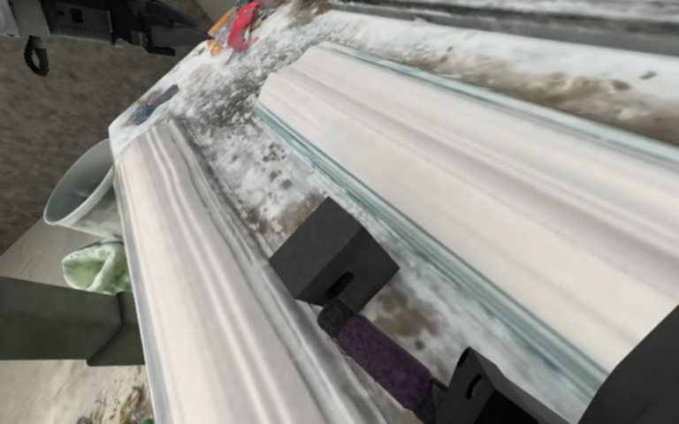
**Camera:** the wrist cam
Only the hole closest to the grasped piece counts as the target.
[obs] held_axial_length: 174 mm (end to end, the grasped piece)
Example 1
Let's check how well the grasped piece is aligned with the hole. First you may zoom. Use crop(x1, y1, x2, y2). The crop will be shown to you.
crop(230, 224, 430, 424)
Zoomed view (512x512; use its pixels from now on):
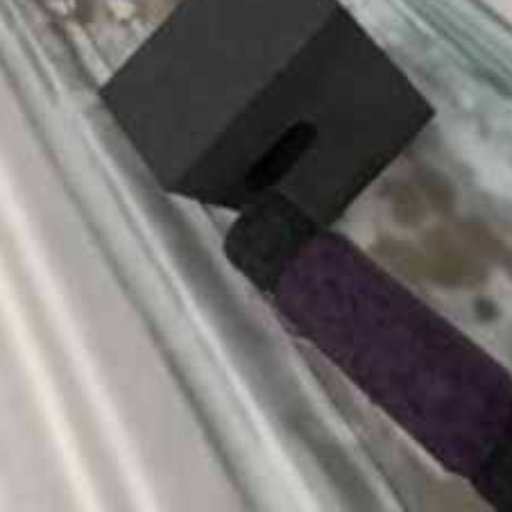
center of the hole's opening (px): [281, 157]
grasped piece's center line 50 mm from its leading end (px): [443, 389]
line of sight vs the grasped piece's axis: 74 degrees
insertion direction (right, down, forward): [-0.60, -0.53, 0.59]
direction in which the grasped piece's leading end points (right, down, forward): [-0.76, -0.49, 0.44]
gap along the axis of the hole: 4.7 mm
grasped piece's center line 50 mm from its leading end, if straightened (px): [409, 432]
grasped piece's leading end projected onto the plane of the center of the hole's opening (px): [231, 197]
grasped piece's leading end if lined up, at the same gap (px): [294, 172]
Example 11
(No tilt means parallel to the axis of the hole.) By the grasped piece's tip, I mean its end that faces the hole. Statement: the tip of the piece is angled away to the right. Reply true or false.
false
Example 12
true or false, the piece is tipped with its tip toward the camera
true
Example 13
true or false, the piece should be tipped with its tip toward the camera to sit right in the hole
false
